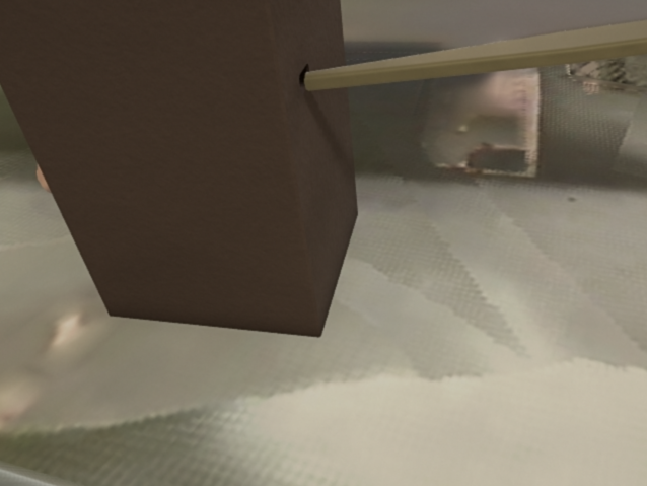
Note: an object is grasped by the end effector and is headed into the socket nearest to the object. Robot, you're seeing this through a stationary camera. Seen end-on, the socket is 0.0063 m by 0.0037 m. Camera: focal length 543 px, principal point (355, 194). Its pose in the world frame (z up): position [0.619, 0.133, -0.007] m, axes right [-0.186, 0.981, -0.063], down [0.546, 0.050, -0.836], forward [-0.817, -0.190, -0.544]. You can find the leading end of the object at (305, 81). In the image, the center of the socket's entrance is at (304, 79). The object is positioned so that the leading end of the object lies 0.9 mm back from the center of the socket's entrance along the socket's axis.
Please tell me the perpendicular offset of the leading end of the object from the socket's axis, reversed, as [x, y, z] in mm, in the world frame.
[-2.8, 0.0, -0.6]

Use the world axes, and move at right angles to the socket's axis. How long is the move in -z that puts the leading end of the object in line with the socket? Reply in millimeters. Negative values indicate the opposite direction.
1

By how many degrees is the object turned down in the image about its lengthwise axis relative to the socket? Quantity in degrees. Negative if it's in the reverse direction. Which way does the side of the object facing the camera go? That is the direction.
5

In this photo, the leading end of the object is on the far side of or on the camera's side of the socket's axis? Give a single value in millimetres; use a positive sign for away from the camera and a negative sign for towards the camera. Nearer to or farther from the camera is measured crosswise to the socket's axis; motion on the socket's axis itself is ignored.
-3

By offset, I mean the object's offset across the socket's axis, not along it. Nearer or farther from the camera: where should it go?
farther

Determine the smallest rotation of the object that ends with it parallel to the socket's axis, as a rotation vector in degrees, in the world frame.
[-4, 0, -10]

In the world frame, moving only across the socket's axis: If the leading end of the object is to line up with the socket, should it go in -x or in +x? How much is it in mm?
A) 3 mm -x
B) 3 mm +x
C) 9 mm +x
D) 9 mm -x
A

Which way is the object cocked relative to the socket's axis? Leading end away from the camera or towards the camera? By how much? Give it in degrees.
towards, 8°

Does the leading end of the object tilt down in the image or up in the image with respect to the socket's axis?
down

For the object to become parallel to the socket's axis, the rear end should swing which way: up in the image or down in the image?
down
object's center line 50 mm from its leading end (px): (615, 40)
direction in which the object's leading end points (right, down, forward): [-0.99, 0.11, 0.08]
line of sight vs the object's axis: 82°
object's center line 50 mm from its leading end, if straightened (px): (629, 85)
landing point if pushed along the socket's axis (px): (300, 81)
